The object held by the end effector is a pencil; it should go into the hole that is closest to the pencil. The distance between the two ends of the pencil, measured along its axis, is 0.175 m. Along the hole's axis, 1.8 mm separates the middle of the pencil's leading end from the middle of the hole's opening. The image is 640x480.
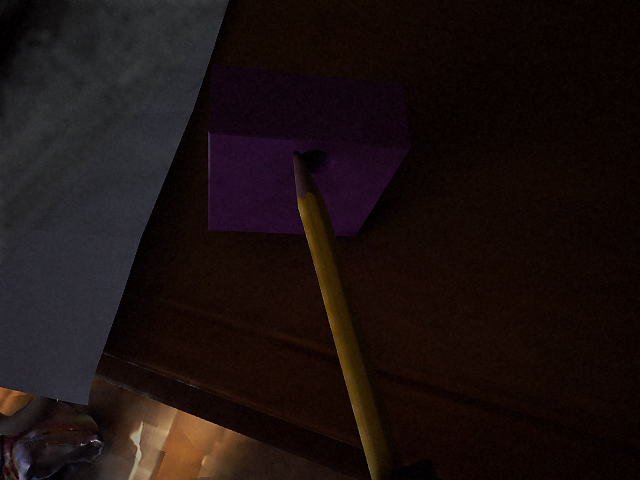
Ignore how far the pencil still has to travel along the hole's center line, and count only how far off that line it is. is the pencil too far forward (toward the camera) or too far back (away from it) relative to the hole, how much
too far forward, 9 mm
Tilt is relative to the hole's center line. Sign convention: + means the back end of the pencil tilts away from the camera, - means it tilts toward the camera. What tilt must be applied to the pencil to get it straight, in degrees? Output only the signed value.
+3
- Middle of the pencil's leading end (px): (295,151)
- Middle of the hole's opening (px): (314,162)
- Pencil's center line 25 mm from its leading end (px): (317,229)
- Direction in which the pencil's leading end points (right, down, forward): [-0.24, -0.87, 0.43]
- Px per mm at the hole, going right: 3.4
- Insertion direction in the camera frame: [-0.04, -0.91, 0.41]
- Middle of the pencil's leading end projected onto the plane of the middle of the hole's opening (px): (295,146)
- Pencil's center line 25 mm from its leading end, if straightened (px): (297,233)
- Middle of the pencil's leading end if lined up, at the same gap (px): (314,167)
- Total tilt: 12°
